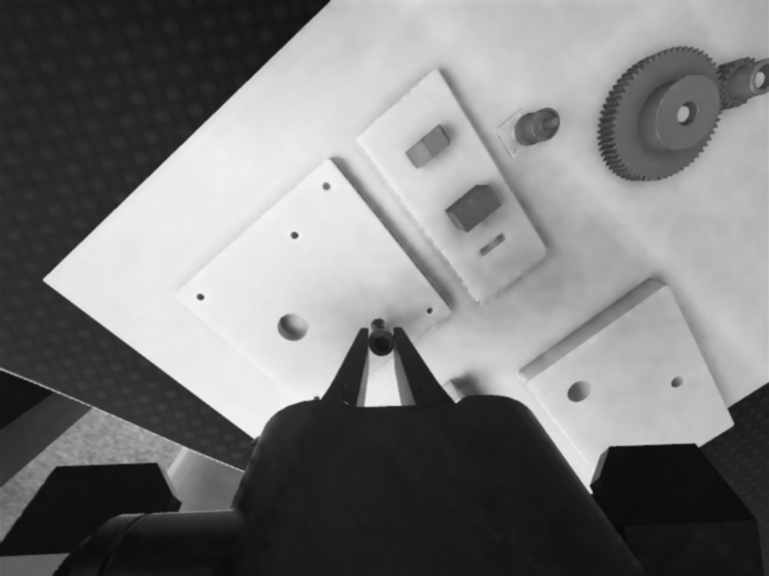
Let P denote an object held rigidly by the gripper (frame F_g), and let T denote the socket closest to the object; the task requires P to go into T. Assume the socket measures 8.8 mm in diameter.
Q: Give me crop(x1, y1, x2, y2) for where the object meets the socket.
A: crop(310, 300, 420, 410)
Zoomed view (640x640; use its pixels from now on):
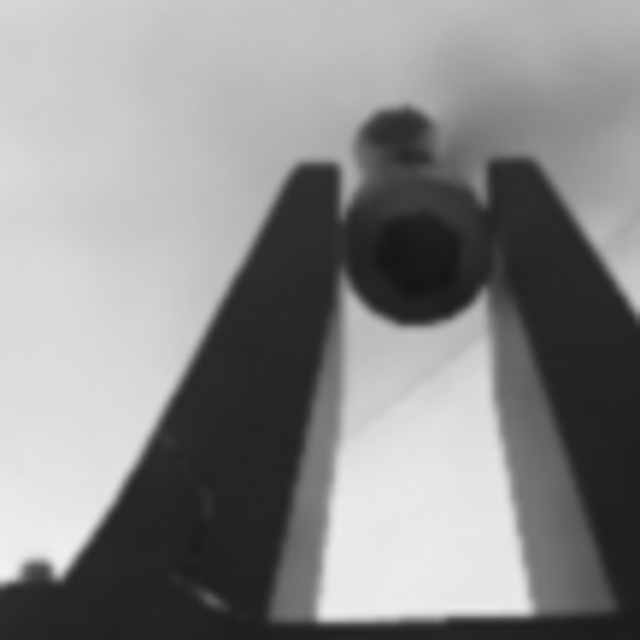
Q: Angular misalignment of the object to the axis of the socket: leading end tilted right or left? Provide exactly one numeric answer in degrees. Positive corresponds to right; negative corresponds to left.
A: 1
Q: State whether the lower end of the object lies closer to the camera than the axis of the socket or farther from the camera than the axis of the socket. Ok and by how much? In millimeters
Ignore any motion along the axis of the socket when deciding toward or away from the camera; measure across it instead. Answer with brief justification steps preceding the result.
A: Leading end at (408, 189), socket at (399, 148)
Gap along the axis ≈ 3.5 mm
Pushed straight in, it lands at (405, 174)
Its miss has a component of 26.6 px farther from the camera
Scale that way ≈ 8.84 px/mm
Offset = 26.6 / 8.84 = 3.0 mm
Final answer: 3.0 mm farther
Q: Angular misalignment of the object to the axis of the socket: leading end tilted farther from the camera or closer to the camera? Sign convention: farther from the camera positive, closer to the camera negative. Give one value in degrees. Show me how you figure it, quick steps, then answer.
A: If it were straight, the object would be seen about 27° from end-on
It's seen about 11° from end-on
Its back end leans 27 - 11 = 16° closer to the camera, so its leading end points farther from the camera
Final answer: 16
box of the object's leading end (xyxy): [366, 148, 449, 230]
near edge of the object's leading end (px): (400, 149)
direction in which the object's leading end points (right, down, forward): [-0.04, -0.05, 1.00]
